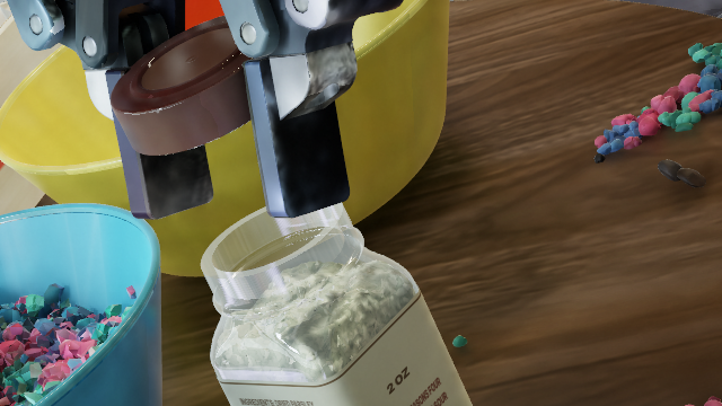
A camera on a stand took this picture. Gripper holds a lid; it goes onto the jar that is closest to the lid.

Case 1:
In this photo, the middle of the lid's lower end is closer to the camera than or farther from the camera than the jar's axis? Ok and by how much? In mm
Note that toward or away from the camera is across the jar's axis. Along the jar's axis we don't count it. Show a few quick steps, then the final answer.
Lower end at [215, 103], jar at [271, 235]
Gap along the axis ≈ 36.1 mm
Pushed straight on, it lands at [276, 229]
Its miss has a component of 3.3 px farther from the camera
Scale that way ≈ 1.55 px/mm
Offset = 3.3 / 1.55 = 2.1 mm
Answer: 2.1 mm farther

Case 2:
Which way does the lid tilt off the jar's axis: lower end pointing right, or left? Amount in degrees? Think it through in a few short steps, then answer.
Lower end at [215, 103]
10 mm back along its center line: [196, 68]
If it were straight, that would be at [197, 67]
The difference has a component of 1.7 px left
At about 4.23 px/mm, that's 1.7 / 4.23 = 0.4 mm
Its rear end leans asin(0.4 / 10) = 2° that way, so its lower end points right
Answer: 2° right

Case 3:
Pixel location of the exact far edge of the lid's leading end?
[201, 74]

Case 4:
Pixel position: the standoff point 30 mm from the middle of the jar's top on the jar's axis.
[221, 130]

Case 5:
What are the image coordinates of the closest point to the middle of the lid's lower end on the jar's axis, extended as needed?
[210, 108]
